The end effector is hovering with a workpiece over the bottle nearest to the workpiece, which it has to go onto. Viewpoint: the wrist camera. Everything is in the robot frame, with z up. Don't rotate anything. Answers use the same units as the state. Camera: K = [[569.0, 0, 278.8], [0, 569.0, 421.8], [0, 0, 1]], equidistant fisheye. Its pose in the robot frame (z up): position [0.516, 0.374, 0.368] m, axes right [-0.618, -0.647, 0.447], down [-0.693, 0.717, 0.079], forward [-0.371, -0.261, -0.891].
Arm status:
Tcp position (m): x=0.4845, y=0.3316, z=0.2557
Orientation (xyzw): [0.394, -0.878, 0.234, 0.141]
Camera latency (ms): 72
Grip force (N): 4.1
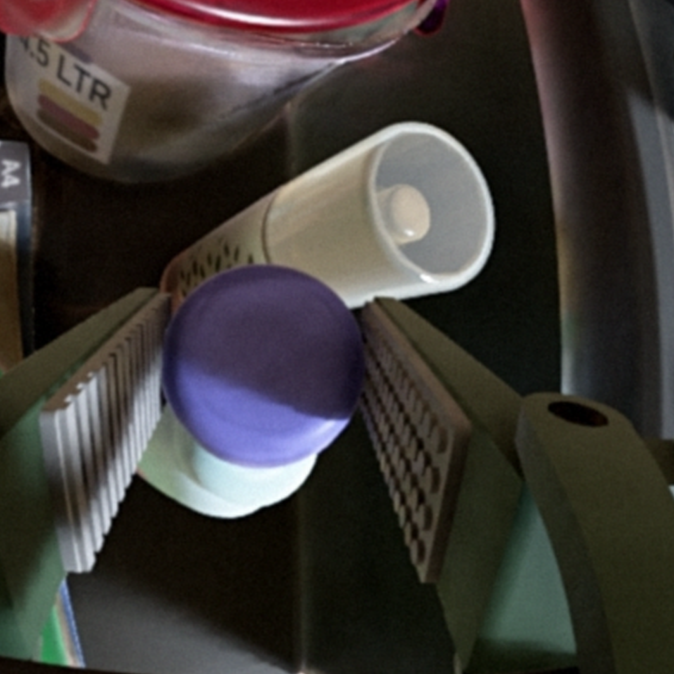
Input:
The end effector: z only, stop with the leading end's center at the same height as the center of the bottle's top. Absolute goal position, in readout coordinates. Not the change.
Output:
x=0.4845, y=0.3316, z=0.2351
